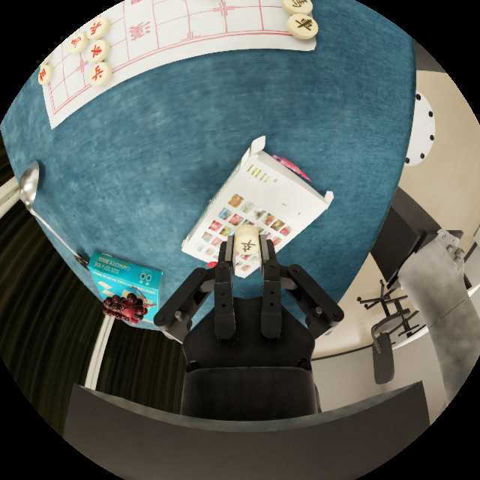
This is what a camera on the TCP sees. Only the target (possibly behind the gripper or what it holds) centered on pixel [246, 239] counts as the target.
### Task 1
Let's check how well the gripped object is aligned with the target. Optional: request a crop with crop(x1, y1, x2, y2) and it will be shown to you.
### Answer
crop(190, 200, 290, 300)
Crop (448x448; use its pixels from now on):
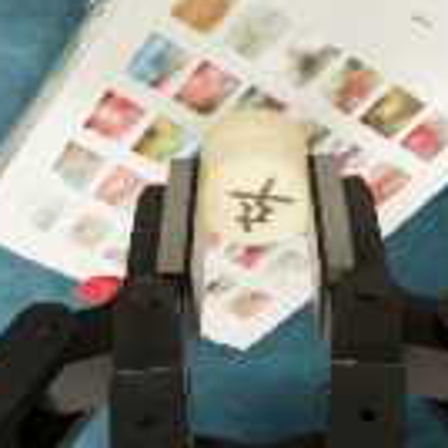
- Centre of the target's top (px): (254, 174)
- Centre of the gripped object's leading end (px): (254, 178)
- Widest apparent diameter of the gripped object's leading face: 109 px
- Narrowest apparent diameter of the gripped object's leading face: 88 px
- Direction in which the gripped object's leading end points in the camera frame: [0.02, -0.60, 0.80]
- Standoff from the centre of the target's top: 2.0 mm
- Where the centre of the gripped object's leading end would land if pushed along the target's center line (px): (254, 172)

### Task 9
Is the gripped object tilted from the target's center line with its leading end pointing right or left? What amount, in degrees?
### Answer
0.1° right

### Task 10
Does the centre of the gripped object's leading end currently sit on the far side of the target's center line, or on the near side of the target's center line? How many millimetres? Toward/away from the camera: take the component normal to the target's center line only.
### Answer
0.5 mm to the near side
